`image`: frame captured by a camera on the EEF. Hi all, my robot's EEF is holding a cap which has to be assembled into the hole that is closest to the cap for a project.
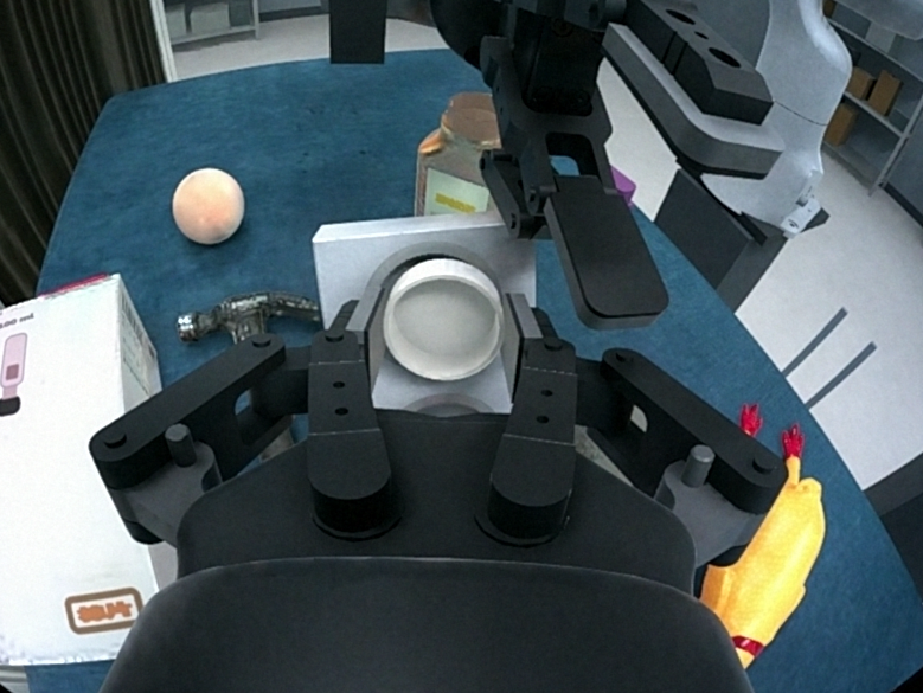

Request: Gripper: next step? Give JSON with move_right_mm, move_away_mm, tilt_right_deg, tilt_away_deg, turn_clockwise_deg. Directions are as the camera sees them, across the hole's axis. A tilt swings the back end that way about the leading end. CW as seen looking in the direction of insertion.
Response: {"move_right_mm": -3.9, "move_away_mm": 1.4, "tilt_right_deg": 10, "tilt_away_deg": -2, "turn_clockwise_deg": 0}

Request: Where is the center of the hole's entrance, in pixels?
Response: [433, 311]

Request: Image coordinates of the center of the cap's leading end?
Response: [444, 310]

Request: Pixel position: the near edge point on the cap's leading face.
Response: [427, 259]

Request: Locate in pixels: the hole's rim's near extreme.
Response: [414, 256]

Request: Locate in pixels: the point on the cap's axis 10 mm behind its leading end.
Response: [443, 322]

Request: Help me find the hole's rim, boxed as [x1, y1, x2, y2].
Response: [373, 253, 491, 363]

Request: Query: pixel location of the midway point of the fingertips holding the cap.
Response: [444, 322]

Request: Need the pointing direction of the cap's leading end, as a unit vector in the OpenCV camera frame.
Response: [0.03, -0.32, 0.95]

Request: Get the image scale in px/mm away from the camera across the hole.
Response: 2.5

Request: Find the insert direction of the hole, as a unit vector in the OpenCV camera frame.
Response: [-0.13, -0.24, 0.96]

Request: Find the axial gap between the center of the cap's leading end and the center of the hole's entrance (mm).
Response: 6

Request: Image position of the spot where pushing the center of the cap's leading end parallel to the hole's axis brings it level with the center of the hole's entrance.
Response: [442, 304]

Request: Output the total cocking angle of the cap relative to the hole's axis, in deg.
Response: 10.3
